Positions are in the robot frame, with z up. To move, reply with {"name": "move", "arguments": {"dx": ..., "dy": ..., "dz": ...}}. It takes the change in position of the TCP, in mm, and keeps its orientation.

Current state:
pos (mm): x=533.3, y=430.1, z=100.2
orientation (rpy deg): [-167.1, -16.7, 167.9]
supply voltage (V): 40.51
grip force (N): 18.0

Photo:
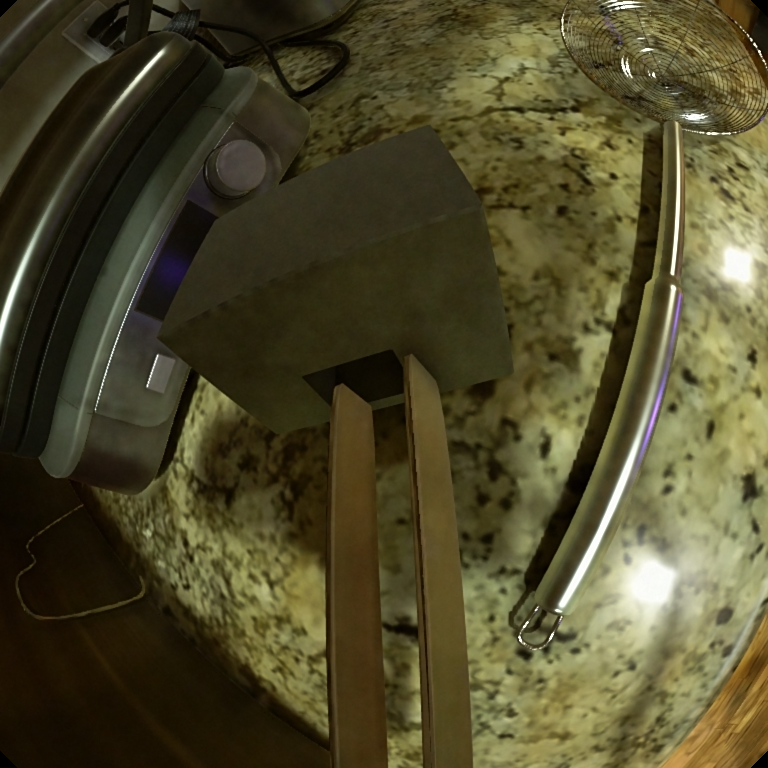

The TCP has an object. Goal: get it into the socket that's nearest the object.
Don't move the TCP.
{"name": "move", "arguments": {"dx": 0.0, "dy": 0.0, "dz": 0.0}}
